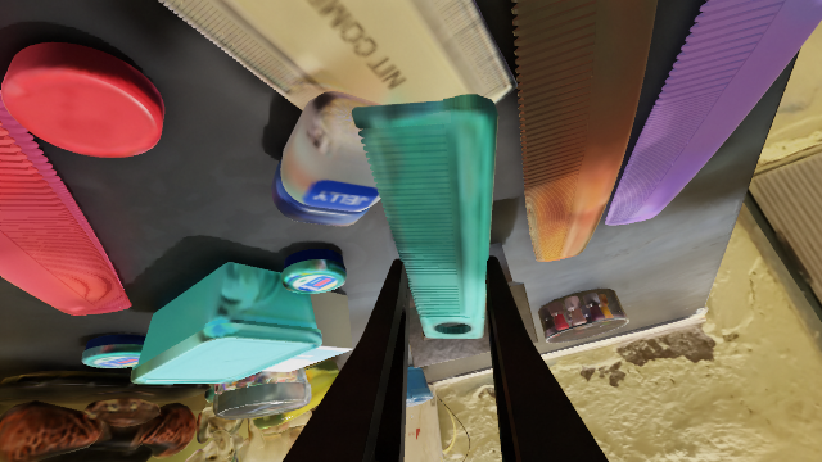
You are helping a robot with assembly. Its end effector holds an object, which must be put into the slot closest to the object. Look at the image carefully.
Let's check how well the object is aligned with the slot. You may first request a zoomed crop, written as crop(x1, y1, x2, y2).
crop(320, 152, 630, 462)
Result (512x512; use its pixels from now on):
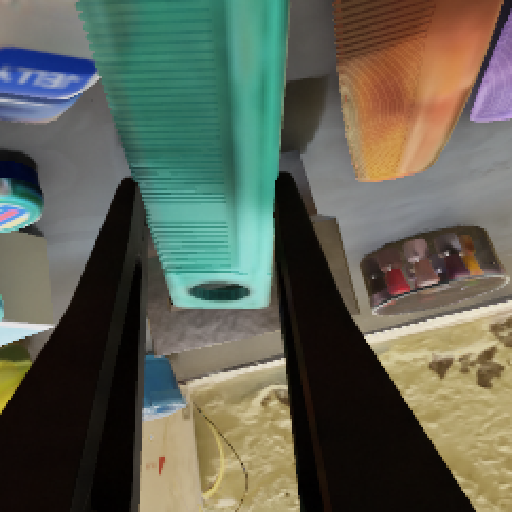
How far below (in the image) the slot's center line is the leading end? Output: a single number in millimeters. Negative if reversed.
0
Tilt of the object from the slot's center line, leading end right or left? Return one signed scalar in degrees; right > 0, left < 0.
4
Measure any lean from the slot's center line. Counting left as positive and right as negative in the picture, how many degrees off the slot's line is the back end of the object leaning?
4°
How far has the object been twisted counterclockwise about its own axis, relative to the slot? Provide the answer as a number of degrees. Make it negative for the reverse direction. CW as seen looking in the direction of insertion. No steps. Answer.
-12
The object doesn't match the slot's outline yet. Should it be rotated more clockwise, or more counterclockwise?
It should be rotated more counterclockwise.
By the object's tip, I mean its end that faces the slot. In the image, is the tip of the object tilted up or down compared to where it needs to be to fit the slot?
down
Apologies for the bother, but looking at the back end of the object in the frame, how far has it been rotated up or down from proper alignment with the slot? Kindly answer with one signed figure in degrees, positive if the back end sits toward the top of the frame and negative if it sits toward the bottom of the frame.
+26°
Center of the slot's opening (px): x=211, y=296
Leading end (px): x=221, y=303
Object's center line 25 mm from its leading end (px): x=217, y=275
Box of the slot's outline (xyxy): [165, 280, 258, 312]
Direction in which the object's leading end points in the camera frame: [0.14, 0.52, 0.84]
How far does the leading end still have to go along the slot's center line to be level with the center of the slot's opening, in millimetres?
Can't tell exactly from nearly end-on: roughly 13 to 37 mm. A side view would help.
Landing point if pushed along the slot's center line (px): x=220, y=294
